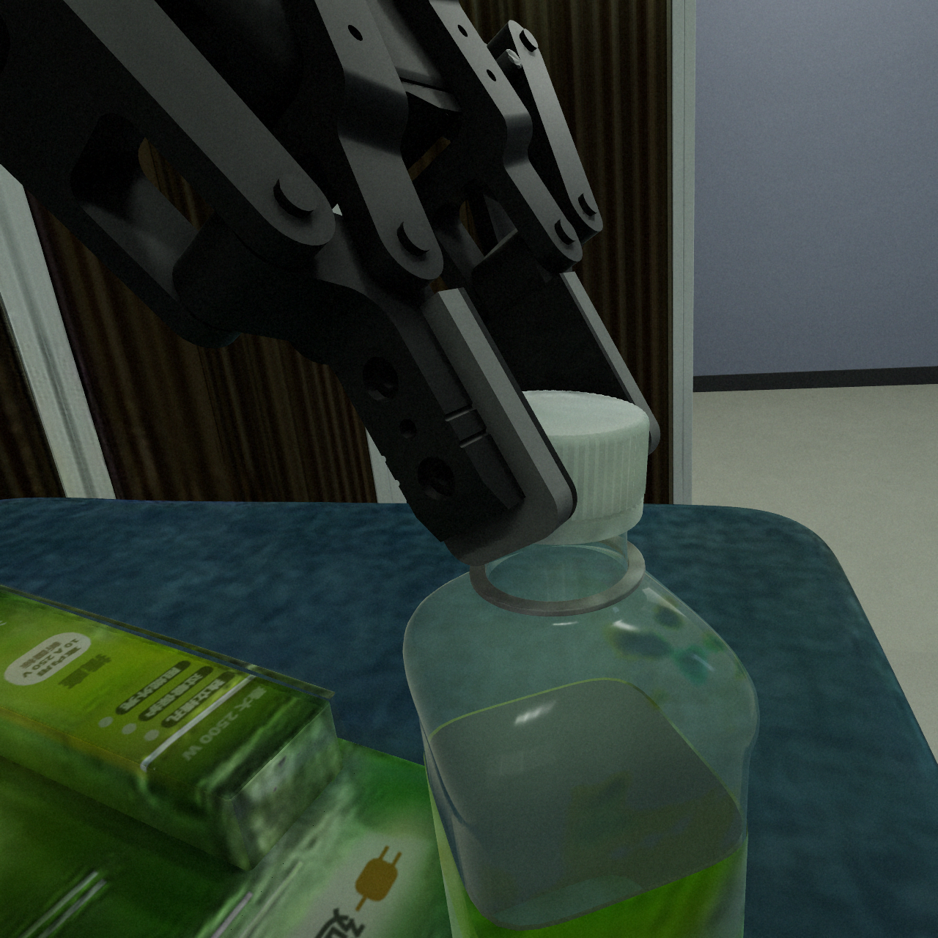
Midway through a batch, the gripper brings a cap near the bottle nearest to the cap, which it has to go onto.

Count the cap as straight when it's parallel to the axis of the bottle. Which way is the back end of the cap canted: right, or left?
It's canted right.
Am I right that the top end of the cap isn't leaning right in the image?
No
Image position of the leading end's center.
x=550, y=505
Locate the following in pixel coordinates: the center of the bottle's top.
x=555, y=562
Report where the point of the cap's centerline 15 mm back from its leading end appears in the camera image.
x=552, y=424
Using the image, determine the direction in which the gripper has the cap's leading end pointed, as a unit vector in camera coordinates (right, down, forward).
[0.01, 0.94, 0.34]
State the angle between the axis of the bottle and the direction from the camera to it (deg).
61°
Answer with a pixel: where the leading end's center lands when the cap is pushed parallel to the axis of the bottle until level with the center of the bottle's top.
x=554, y=562
